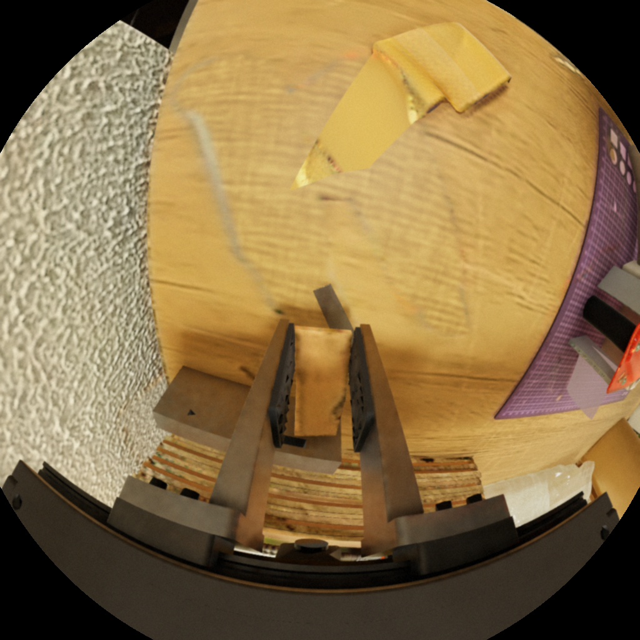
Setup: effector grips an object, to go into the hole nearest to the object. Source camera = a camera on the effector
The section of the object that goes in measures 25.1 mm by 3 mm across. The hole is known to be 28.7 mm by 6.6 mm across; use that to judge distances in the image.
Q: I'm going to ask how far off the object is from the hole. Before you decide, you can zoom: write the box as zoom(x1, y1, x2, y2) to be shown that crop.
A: zoom(230, 330, 420, 520)
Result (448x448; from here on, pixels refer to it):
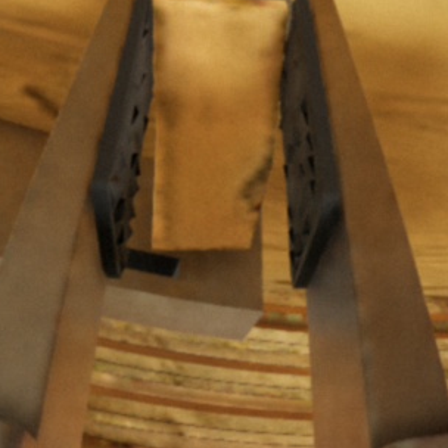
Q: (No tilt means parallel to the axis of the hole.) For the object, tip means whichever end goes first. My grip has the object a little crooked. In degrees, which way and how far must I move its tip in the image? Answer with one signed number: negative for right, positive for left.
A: 11°
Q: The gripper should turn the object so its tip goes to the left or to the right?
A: So the tip goes to the left.
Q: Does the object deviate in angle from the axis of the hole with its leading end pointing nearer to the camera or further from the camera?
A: further
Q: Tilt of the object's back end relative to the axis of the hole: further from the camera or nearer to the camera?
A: nearer
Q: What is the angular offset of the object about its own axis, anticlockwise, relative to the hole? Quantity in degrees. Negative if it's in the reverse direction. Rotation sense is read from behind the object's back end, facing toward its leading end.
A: 7
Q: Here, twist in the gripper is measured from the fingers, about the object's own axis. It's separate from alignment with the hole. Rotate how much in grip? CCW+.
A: -7°
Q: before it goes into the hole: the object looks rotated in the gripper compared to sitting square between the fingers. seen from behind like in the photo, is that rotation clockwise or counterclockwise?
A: counterclockwise
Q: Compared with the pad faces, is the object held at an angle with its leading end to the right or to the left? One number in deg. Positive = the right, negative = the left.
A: -1
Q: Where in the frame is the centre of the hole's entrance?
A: [126, 257]
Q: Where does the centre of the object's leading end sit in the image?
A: [201, 246]
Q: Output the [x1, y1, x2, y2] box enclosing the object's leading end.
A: [152, 240, 249, 252]
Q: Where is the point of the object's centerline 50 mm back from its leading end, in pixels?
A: [215, 106]
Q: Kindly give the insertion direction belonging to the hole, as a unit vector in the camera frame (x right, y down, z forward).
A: [-0.26, 0.84, 0.48]
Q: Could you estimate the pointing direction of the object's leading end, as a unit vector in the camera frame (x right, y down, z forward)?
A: [-0.07, 0.86, 0.50]
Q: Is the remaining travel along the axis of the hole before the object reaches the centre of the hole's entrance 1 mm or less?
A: no
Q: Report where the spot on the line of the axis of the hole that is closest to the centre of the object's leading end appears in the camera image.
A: [134, 232]
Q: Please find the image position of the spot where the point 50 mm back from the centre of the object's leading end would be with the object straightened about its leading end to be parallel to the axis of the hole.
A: [263, 109]
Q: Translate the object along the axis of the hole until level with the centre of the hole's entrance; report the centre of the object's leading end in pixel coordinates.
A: [189, 270]
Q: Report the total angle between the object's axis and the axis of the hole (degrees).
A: 11°
